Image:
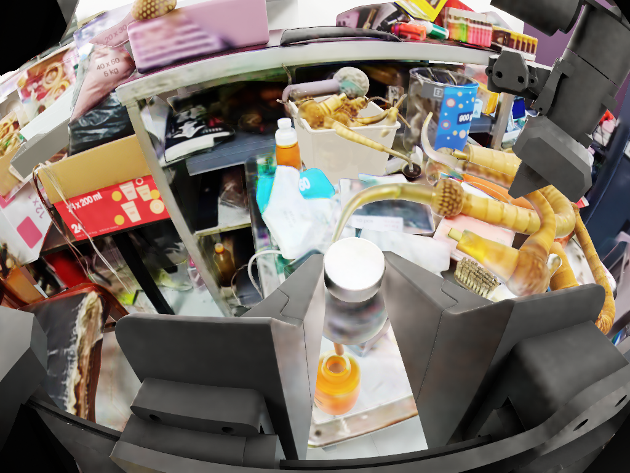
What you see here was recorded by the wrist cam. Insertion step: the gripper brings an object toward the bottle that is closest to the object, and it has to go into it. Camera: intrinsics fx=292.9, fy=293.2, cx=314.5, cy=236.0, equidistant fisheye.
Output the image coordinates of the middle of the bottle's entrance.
(336, 363)

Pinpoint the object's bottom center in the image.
(339, 351)

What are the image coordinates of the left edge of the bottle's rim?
(326, 363)

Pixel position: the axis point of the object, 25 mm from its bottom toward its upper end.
(341, 342)

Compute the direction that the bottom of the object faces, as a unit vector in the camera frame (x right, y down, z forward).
[0.05, 0.60, 0.80]

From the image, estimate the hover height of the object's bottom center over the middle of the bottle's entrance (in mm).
6.3 mm

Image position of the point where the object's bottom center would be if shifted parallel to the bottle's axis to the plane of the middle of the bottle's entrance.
(339, 354)

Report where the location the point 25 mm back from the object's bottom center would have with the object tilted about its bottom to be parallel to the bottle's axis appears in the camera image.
(340, 337)

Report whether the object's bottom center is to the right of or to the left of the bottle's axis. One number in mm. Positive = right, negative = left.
2.2

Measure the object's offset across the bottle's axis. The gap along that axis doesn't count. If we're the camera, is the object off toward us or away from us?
away from us

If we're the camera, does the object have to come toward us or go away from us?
toward us

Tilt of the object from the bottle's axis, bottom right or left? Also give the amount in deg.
left, 1 deg

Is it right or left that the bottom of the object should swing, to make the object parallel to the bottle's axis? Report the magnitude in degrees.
right, 1 deg

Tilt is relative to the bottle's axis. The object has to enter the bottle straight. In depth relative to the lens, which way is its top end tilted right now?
Toward the lens

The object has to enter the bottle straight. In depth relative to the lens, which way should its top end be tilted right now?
Away from the lens
